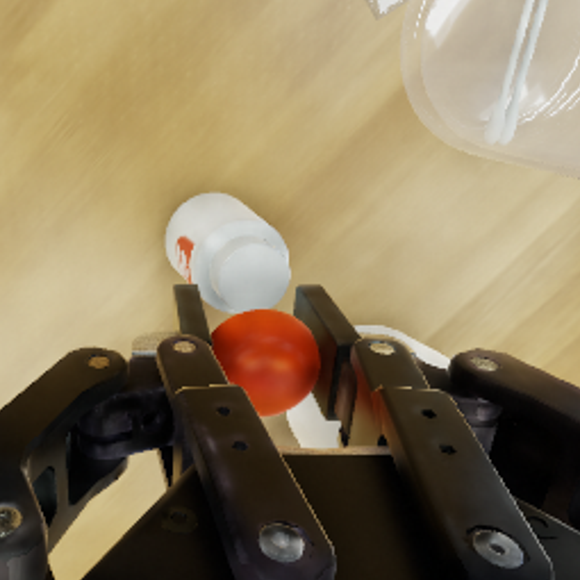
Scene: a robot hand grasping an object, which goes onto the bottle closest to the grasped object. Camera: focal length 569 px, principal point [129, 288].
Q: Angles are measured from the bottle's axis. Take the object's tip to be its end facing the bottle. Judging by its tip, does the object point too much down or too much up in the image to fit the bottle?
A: up

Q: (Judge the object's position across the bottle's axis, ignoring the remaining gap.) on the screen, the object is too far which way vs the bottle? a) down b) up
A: a

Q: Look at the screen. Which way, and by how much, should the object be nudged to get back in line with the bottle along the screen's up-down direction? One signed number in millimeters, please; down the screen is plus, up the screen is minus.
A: -13.5 mm

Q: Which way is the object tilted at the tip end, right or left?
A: Right

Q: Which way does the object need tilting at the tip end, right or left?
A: Left
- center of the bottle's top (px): [254, 280]
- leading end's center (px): [257, 357]
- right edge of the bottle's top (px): [291, 278]
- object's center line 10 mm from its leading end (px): [265, 380]
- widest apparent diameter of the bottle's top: 77 px
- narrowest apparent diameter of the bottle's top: 68 px
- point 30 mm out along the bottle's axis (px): [296, 319]
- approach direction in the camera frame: [-0.13, -0.33, 0.94]
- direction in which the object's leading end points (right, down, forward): [0.02, -0.47, 0.89]
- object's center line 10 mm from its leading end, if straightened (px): [271, 374]
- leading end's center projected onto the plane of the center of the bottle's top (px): [232, 324]
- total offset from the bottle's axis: 14.8 mm
